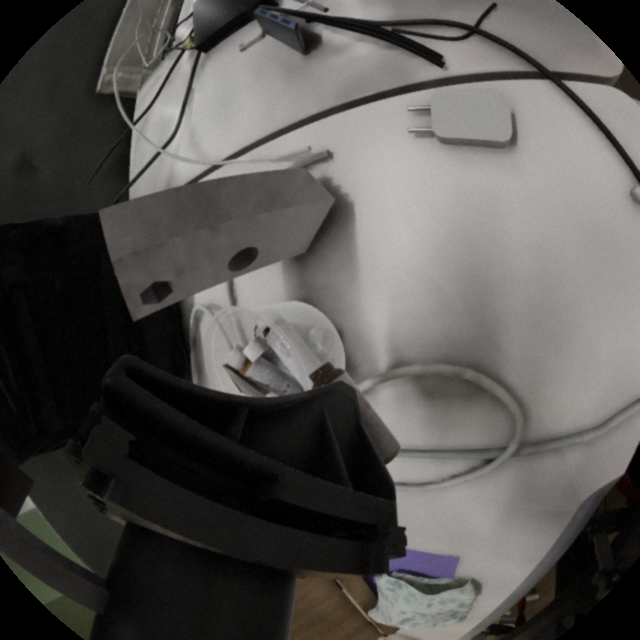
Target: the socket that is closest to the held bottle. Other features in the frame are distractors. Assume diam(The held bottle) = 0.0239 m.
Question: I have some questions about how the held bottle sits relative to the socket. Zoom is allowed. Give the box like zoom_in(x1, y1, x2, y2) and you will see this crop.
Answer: zoom_in(50, 170, 430, 550)
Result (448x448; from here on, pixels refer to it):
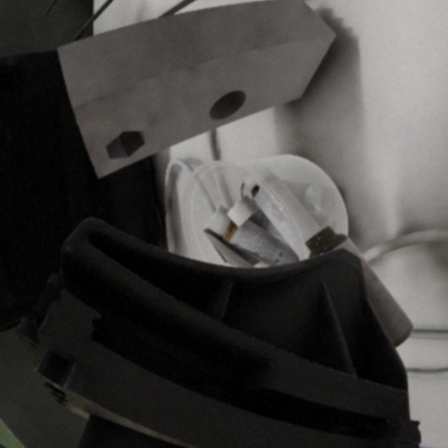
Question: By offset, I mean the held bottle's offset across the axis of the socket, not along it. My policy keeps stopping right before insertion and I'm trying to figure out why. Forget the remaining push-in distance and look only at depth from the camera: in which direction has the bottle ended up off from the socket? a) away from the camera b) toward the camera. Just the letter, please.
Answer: b
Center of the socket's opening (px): (228, 105)
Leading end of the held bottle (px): (317, 234)
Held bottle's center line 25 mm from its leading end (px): (346, 273)
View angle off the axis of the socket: 61 degrees
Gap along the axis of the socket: 90.2 mm
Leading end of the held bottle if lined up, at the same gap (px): (317, 234)
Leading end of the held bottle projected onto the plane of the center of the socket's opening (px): (226, 103)
